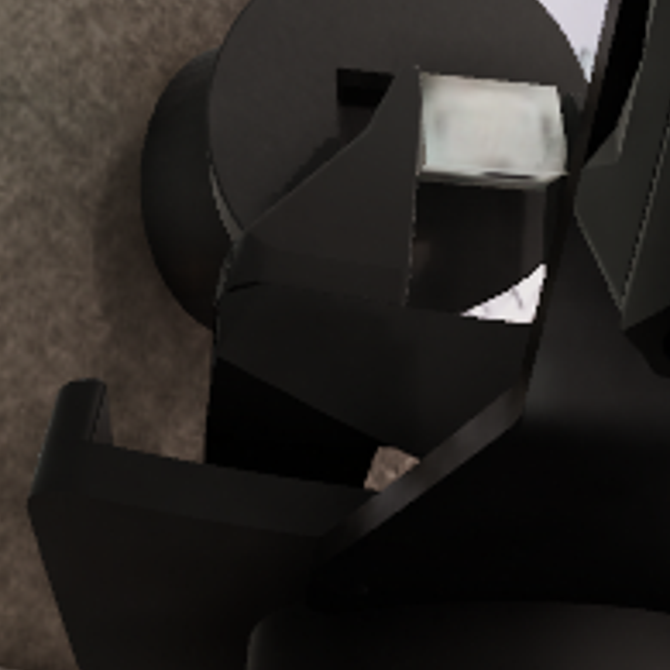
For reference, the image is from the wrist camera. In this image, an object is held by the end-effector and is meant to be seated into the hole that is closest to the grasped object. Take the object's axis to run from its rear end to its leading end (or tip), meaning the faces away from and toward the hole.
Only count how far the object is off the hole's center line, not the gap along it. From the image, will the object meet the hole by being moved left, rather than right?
Yes

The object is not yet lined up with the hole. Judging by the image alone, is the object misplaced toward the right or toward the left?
Toward the right

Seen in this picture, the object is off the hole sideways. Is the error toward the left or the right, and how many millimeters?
Toward the right, 12 mm

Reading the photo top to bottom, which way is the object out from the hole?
Toward the bottom

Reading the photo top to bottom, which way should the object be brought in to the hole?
Toward the top

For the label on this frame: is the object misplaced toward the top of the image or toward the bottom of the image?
Bottom
